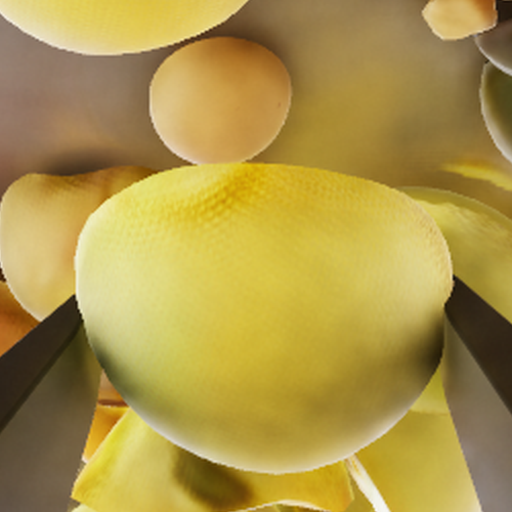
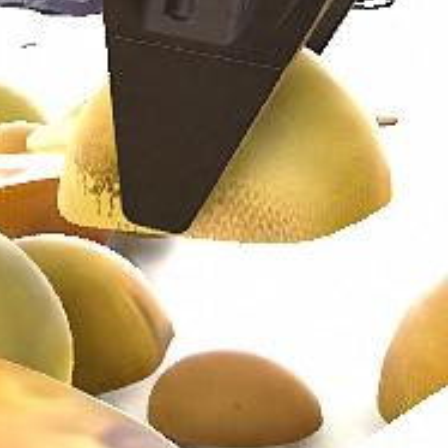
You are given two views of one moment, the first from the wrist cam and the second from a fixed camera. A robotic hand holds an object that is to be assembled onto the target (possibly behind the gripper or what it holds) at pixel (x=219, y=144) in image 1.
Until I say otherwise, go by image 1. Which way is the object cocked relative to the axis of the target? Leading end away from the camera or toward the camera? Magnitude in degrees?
5° away
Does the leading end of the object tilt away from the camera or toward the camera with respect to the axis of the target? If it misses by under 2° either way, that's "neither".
away
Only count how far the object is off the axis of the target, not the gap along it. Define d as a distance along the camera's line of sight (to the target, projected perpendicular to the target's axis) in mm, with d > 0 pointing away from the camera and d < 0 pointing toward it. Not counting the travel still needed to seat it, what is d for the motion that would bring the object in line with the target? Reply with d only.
3.0
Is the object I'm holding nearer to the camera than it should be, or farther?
It's nearer than it should be.
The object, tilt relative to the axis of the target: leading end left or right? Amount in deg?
1° right
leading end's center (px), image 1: (260, 273)
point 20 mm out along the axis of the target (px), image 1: (217, 226)
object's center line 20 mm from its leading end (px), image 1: (261, 379)
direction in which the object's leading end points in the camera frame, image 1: [0.01, -0.61, 0.79]
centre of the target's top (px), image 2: (227, 352)
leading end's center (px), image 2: (218, 201)
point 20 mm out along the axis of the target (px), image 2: (220, 252)
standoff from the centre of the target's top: 32.0 mm
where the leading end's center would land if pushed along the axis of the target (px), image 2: (230, 366)
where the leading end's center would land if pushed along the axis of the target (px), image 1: (257, 134)
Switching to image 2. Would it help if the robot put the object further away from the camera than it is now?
Yes
